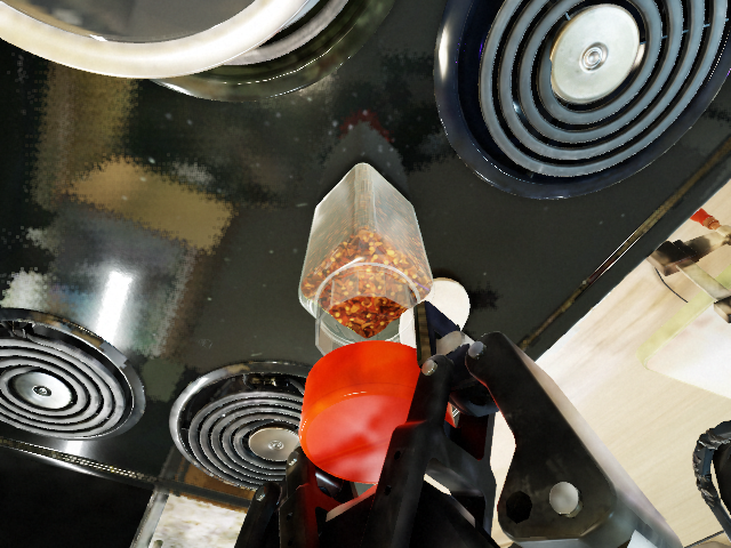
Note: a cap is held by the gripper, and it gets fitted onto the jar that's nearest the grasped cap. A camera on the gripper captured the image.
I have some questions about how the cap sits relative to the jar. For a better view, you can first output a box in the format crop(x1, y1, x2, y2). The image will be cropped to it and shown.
crop(270, 220, 530, 480)
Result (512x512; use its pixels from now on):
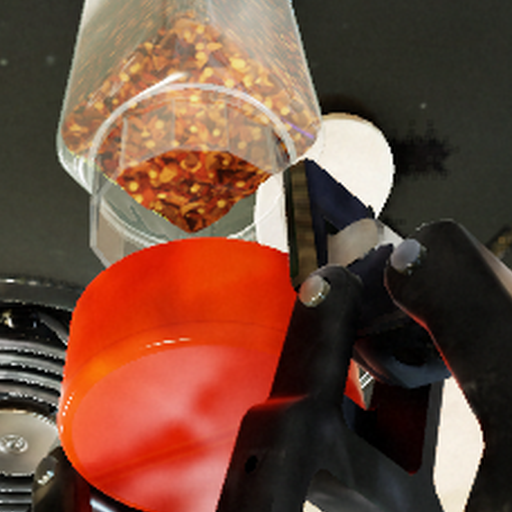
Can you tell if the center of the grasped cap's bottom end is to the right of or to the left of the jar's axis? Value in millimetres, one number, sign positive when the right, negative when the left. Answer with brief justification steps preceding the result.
Leading end at [209, 340], jar at [194, 229]
Gap along the axis ≈ 32.9 mm
Pushed straight on, it lands at [204, 229]
Its miss has a component of 10.7 px to the right
Scale that way ≈ 4.24 px/mm
Offset = 10.7 / 4.24 = 2.5 mm
Answer: 2.5
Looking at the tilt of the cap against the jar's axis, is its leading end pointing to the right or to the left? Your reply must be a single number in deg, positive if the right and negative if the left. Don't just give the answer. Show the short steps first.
Leading end at [209, 340]
20 mm back along its center line: [211, 428]
If it were straight, that would be at [213, 428]
The difference has a component of 2.4 px to the left
At about 5.51 px/mm, that's 2.4 / 5.51 = 0.4 mm
Its rear end leans asin(0.4 / 20) = 1° that way, so its leading end points to the right
Answer: 1
